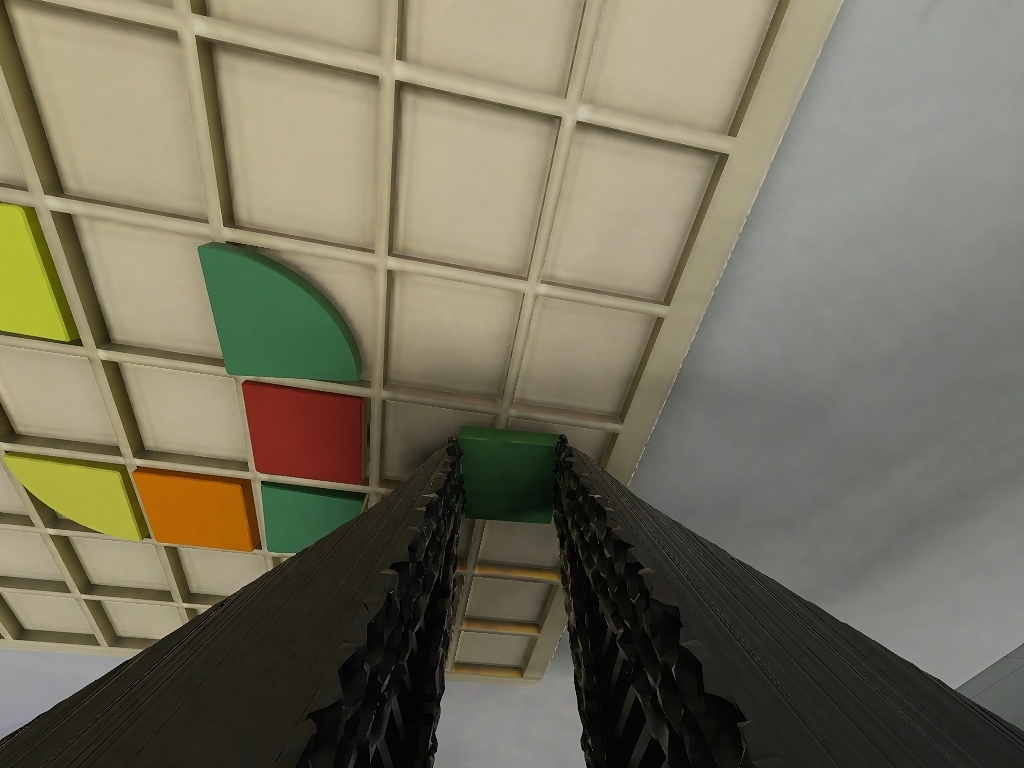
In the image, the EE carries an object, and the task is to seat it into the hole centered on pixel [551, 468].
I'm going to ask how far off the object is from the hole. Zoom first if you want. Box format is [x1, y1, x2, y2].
[310, 290, 700, 680]
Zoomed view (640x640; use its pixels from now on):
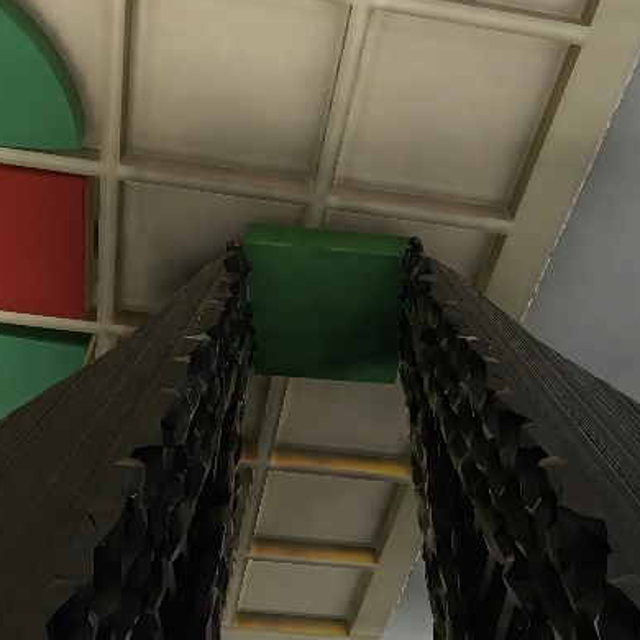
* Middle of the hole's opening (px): [396, 293]
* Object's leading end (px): [325, 297]
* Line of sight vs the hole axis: 41 degrees
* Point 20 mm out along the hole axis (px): [413, 397]
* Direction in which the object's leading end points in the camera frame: [-0.02, -0.47, 0.88]
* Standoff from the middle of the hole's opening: 0 mm
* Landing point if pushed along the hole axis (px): [325, 295]

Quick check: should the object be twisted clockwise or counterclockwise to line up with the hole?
clockwise

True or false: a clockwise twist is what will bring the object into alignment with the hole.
True

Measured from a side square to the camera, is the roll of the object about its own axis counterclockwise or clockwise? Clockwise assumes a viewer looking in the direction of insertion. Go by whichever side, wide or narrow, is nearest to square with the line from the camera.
Clockwise

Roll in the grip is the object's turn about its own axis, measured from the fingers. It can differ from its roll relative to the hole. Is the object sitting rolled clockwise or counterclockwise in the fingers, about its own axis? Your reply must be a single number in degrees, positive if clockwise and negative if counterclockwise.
6
